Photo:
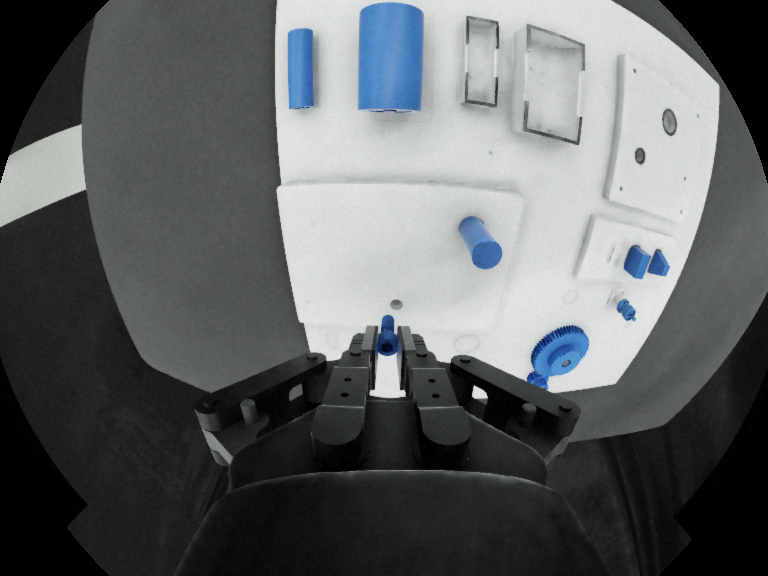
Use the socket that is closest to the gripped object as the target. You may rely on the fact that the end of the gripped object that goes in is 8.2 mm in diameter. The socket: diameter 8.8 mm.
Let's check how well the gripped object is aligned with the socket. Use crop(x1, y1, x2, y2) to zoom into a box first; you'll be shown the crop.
crop(330, 260, 430, 360)
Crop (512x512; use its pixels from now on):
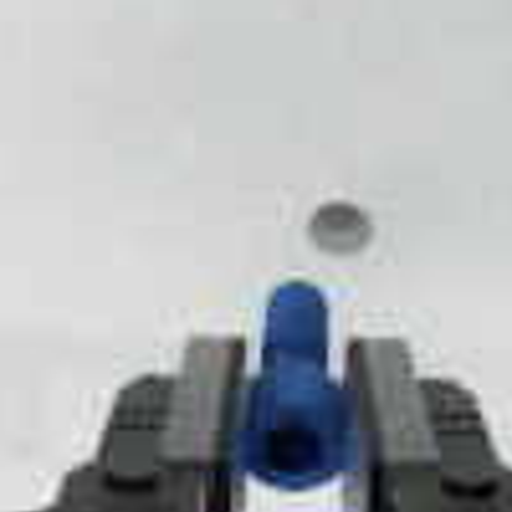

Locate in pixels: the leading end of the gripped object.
(297, 307)

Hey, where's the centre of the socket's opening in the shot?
(340, 230)

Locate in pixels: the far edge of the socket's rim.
(339, 256)

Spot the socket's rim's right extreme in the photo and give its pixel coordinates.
(373, 232)

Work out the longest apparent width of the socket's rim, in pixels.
65 px

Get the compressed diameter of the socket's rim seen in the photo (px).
52 px

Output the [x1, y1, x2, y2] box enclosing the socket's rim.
[308, 203, 373, 256]

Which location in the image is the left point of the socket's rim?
(308, 228)

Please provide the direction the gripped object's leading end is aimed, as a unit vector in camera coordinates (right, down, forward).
[0.03, -0.45, 0.89]

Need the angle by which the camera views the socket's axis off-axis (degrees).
36°

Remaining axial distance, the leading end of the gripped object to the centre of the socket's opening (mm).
16.8 mm

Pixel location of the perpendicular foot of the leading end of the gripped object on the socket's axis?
(337, 308)

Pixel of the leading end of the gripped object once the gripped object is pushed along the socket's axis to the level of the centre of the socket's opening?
(303, 229)

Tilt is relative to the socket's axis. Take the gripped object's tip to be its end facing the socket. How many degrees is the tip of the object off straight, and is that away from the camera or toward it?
6°, away from the camera

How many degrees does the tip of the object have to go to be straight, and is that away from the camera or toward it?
6°, toward the camera
